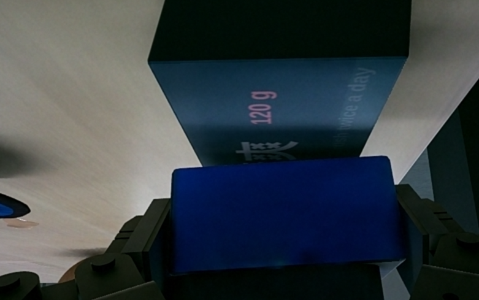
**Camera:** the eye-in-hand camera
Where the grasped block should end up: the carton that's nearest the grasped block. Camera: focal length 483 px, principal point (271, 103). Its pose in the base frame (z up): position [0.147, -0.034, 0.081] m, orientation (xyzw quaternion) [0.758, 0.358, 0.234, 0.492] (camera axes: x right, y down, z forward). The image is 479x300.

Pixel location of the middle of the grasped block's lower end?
(279, 193)
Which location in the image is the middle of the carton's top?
(279, 172)
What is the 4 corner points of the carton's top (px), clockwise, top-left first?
(142, 60), (412, 56), (332, 216), (227, 216)
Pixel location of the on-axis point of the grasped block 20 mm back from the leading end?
(283, 252)
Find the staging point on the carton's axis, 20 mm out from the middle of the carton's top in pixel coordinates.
(279, 229)
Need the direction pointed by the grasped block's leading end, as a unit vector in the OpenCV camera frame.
[-0.05, -0.88, 0.47]
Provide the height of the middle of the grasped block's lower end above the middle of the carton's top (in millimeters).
7.6
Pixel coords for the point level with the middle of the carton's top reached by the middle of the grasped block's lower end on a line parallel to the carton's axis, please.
(279, 172)
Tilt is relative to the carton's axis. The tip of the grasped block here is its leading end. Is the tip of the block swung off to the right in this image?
No.
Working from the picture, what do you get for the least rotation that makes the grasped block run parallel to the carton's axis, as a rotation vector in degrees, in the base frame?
[5, 2, 0]
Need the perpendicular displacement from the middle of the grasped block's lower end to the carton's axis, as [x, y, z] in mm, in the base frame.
[-0.3, 0.0, 0.0]
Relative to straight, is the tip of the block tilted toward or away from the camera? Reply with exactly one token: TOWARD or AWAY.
AWAY
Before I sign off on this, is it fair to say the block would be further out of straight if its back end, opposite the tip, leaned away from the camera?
No
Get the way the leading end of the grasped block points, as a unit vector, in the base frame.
[0.03, -0.09, -1.00]
